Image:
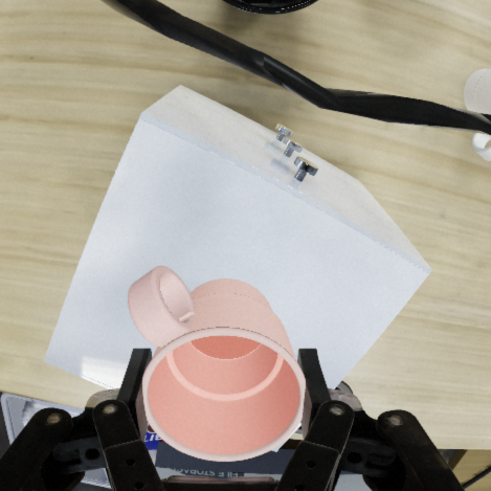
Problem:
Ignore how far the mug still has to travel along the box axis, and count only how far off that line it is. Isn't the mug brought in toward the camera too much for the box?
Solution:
Yes
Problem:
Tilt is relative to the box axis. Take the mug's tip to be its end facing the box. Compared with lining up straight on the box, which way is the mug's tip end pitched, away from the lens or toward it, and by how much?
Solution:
Away from the lens, 7°
